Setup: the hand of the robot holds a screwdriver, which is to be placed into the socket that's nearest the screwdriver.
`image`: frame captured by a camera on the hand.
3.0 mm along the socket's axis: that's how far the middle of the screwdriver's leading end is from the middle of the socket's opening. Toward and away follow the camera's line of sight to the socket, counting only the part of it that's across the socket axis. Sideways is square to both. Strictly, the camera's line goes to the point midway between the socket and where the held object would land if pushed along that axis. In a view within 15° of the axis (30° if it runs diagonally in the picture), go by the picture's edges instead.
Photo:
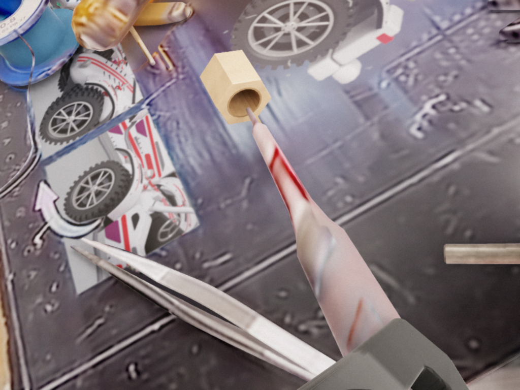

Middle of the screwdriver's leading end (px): (247, 108)
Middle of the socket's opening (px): (244, 102)
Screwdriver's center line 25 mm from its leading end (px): (275, 159)
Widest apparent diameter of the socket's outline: 33 px
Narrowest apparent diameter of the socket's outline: 24 px
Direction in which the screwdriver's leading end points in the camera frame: [-0.33, -0.67, 0.66]
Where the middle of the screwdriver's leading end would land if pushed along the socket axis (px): (244, 102)
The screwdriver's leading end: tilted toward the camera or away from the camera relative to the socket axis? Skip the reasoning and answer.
Away
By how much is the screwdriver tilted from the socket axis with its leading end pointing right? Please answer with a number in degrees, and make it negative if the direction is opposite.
1
